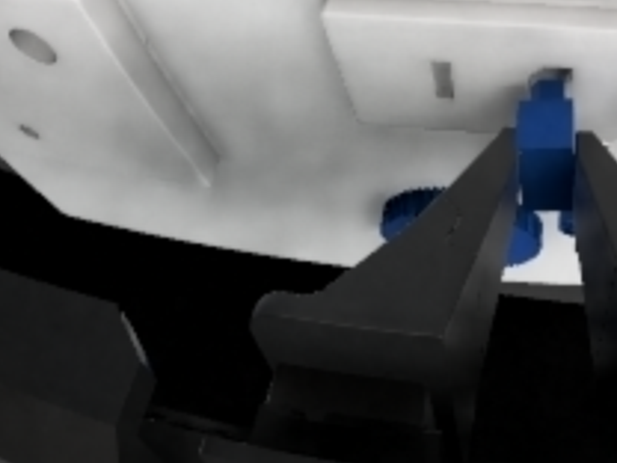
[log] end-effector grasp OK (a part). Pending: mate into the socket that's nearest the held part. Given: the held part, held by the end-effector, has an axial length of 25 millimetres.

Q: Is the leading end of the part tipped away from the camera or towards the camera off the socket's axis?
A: Away
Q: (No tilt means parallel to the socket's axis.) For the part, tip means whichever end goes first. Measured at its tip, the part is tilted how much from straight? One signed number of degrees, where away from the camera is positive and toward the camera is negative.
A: +16°
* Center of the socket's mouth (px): (549, 89)
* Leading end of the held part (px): (550, 104)
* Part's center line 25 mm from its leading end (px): (547, 180)
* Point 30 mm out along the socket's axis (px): (545, 199)
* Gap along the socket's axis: 4.4 mm
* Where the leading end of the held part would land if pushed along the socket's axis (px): (550, 89)
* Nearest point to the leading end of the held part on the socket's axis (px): (549, 104)
